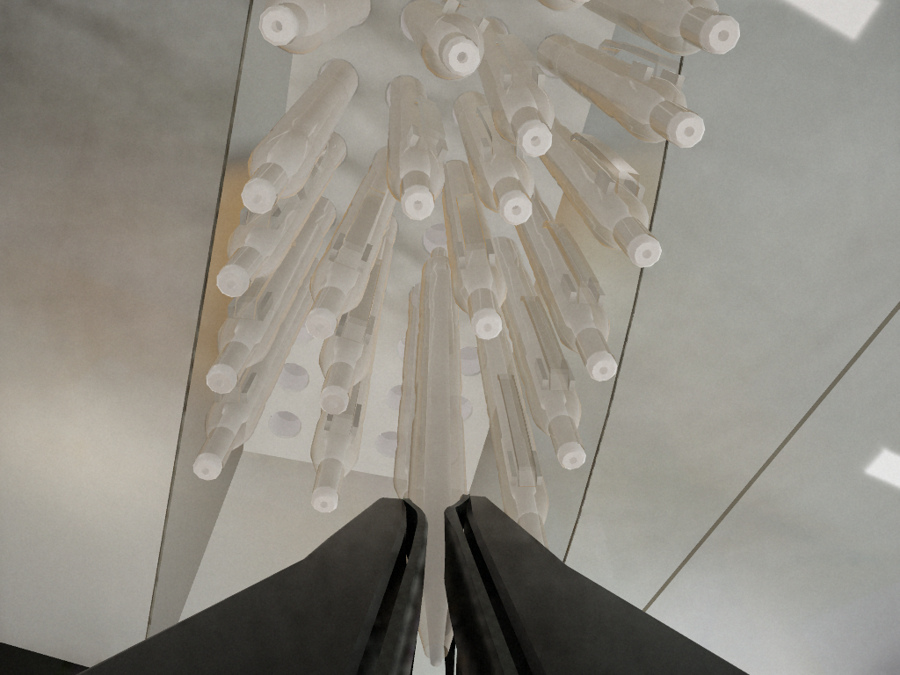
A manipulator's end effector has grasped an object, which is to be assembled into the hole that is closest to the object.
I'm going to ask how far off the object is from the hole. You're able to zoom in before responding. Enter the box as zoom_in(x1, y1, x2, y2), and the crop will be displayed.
zoom_in(380, 200, 480, 300)
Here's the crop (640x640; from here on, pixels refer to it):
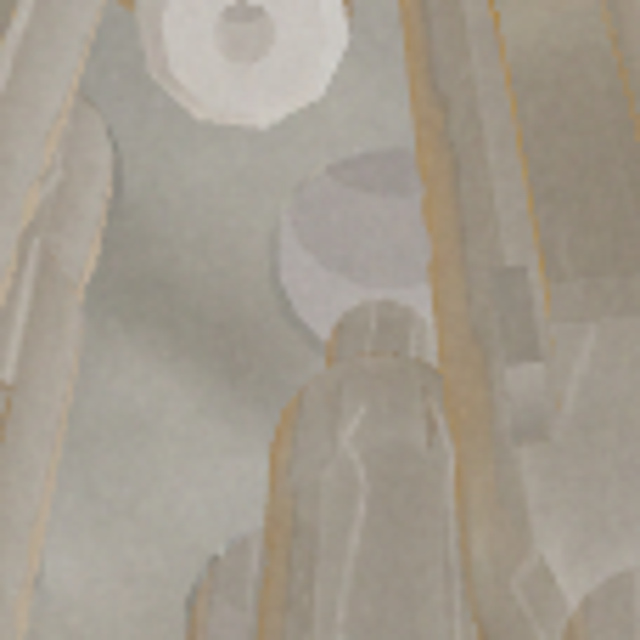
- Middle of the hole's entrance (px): (388, 261)
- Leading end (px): (382, 335)
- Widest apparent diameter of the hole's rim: 221 px
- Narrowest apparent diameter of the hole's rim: 208 px
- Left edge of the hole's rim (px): (277, 258)
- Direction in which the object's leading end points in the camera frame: [-0.01, -0.45, 0.90]
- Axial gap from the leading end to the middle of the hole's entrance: 0.2 mm
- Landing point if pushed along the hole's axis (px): (382, 334)
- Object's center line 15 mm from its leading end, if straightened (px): (379, 474)
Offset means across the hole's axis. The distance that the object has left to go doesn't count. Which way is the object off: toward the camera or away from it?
Away from the camera, 3.4 mm.
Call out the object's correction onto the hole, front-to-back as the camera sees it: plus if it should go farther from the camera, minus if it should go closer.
-3.4 mm
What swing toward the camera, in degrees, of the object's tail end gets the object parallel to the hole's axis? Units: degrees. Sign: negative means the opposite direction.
-2
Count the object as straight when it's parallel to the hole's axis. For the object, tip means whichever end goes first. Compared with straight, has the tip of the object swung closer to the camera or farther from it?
farther
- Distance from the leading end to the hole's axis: 3.4 mm
